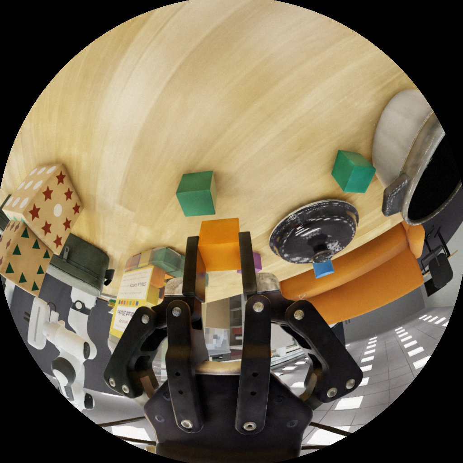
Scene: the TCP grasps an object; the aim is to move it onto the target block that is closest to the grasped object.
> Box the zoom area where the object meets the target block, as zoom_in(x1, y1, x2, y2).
zoom_in(150, 160, 300, 310)
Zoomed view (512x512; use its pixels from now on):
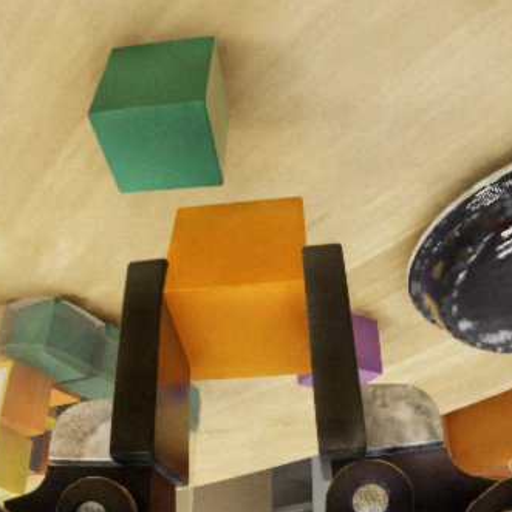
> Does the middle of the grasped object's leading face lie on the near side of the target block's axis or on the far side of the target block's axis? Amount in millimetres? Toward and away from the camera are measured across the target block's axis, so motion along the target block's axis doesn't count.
Far side, 12 mm
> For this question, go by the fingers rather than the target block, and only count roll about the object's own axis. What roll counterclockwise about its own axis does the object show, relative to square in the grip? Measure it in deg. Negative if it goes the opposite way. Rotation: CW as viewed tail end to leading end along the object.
0
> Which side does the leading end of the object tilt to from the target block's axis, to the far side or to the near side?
Far side
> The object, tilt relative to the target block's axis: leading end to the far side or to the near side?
Far side
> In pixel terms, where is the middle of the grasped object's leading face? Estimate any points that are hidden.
[247, 248]
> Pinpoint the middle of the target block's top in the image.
[157, 152]
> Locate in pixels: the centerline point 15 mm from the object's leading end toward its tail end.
[245, 297]
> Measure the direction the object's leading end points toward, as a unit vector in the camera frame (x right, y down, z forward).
[-0.01, -0.64, 0.77]
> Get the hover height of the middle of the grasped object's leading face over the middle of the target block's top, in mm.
15 mm
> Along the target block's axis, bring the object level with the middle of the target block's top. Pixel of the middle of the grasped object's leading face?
[249, 197]
